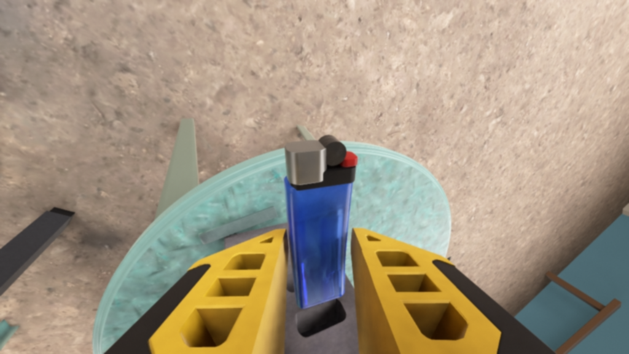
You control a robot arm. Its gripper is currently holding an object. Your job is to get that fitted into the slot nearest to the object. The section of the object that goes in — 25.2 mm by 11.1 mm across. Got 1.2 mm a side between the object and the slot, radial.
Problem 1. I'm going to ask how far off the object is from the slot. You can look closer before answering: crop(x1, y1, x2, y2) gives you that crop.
crop(120, 34, 440, 354)
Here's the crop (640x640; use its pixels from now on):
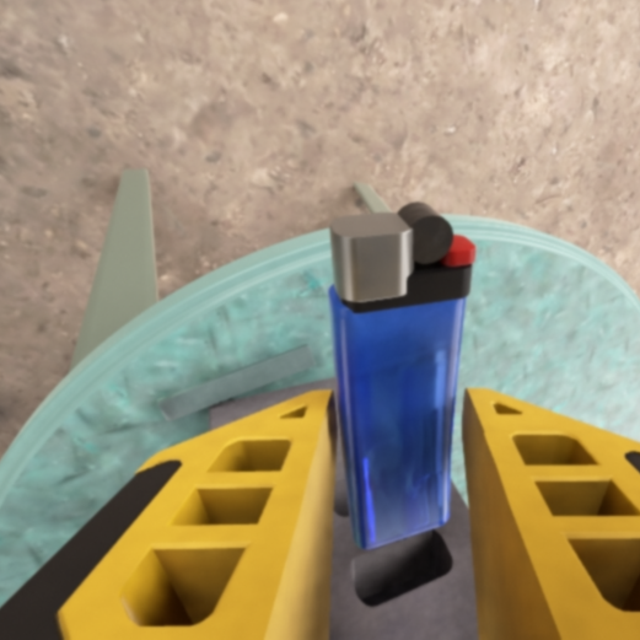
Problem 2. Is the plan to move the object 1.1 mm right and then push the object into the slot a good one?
Not yet. Turn the object 5° counterclockwise, as seen from its rear end. Then make that move, and push it straight in.
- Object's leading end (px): (399, 519)
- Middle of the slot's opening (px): (402, 566)
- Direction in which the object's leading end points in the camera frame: [0.00, 0.88, 0.47]
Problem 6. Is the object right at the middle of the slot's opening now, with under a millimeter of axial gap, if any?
No
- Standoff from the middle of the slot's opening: 18.8 mm
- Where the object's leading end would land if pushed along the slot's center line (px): (398, 564)
